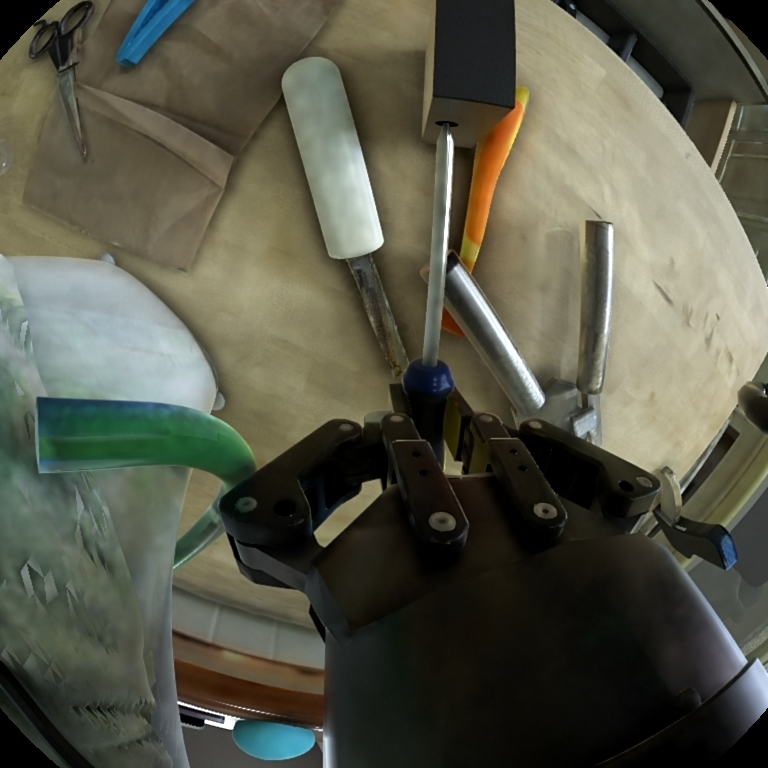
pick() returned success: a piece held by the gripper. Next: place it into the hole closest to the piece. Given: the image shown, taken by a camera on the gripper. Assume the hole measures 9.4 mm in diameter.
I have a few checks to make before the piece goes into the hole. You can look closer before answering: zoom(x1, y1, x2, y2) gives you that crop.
zoom(390, 100, 510, 220)
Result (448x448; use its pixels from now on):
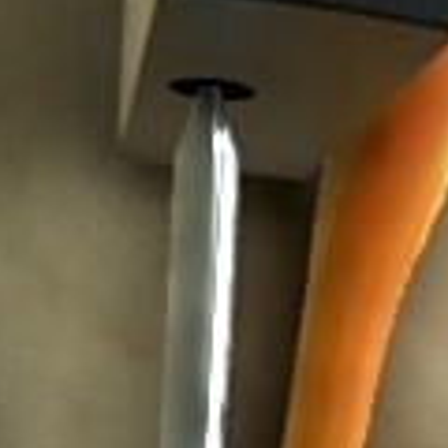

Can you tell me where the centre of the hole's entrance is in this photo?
x=212, y=89

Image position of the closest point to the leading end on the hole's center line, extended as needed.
x=211, y=110

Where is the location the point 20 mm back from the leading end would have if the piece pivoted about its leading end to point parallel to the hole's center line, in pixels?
x=199, y=268

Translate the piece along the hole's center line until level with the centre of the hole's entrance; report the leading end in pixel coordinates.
x=211, y=65

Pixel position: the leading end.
x=209, y=87

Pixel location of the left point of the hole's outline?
x=168, y=86

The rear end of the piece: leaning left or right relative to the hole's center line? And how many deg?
1 degree right

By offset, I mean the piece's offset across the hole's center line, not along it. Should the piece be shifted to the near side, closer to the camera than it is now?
No

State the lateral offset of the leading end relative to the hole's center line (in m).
0.010
